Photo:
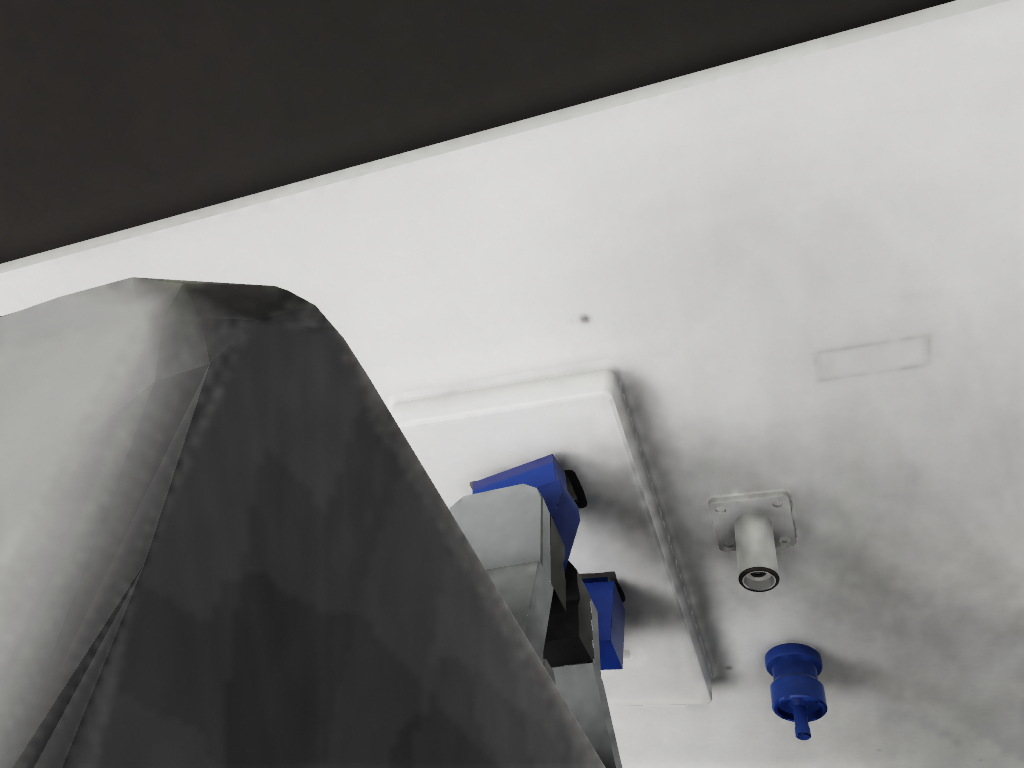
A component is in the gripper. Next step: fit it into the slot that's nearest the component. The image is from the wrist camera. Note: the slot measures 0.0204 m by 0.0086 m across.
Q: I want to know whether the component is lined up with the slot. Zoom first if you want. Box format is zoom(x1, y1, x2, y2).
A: zoom(410, 390, 640, 620)
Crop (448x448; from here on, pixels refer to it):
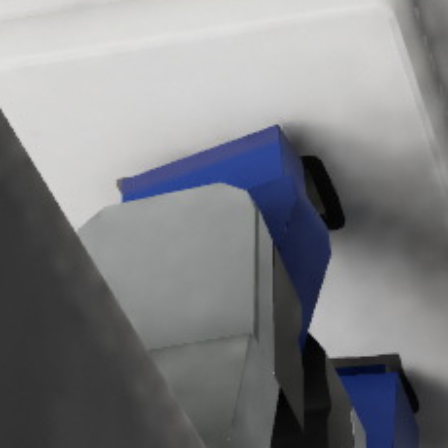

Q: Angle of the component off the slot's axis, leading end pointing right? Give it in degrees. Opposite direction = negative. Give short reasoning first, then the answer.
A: Leading end at (211, 171)
10 mm back along its center line: (216, 242)
If it were straight, that would be at (197, 241)
The difference has a component of 17.9 px right
At about 9.67 px/mm, that's 17.9 / 9.67 = 1.9 mm
Its rear end leans asin(1.9 / 10) = 11° that way, so its leading end points left
So: -11

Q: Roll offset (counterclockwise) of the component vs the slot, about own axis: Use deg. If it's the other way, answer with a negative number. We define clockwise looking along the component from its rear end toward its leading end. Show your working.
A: Across its leading end, its midline runs from (134, 198) to (290, 143)
Matched to the slot, that would run from (130, 192) to (294, 149)
So it's rolled about 7° counterclockwise
So: 7

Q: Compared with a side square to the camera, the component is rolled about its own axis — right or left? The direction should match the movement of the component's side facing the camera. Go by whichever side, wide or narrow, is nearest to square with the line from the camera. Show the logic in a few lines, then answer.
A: Across its leading end, its midline runs from (134, 198) to (290, 143)
Square to the camera, that would run from (125, 176) to (297, 165)
So it's rolled about 23° left
So: Left

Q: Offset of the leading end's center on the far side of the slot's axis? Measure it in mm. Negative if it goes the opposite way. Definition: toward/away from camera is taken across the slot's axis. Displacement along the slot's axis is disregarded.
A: -8.0

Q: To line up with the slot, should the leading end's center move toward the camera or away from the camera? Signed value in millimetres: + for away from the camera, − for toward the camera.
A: 8.0

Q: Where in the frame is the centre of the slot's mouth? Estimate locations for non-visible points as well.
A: (232, 203)

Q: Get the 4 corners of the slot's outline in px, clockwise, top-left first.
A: (136, 188), (308, 167), (329, 219), (161, 237)

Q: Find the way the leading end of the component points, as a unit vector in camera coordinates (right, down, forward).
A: [-0.04, -0.65, 0.76]

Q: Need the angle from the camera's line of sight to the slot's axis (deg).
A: 49

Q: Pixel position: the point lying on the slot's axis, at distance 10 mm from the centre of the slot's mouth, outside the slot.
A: (220, 272)

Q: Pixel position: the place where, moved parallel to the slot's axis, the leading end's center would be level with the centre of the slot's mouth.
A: (215, 150)
